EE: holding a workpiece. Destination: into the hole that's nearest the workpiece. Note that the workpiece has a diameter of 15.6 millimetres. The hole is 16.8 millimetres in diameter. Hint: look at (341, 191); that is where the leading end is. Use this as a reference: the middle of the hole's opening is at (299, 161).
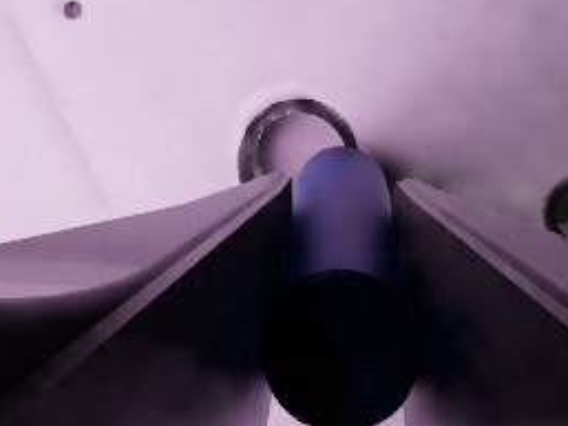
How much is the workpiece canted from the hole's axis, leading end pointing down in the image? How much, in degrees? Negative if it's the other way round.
-3

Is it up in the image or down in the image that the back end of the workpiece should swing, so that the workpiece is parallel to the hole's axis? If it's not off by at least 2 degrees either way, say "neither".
Up

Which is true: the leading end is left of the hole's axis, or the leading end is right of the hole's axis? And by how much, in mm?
Right, 7 mm

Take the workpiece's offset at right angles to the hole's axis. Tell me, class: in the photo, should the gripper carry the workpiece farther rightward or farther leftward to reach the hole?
It should carry it farther leftward.

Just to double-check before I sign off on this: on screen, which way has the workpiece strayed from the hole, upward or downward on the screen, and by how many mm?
Downward, 4 mm

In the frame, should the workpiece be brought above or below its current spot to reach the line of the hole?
Above
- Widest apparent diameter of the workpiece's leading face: 94 px
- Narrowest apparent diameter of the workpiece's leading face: 91 px
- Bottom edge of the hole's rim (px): (299, 211)
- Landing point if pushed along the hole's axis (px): (341, 186)
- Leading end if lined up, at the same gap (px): (298, 166)
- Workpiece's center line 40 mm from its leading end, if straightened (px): (340, 290)
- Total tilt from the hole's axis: 3 degrees
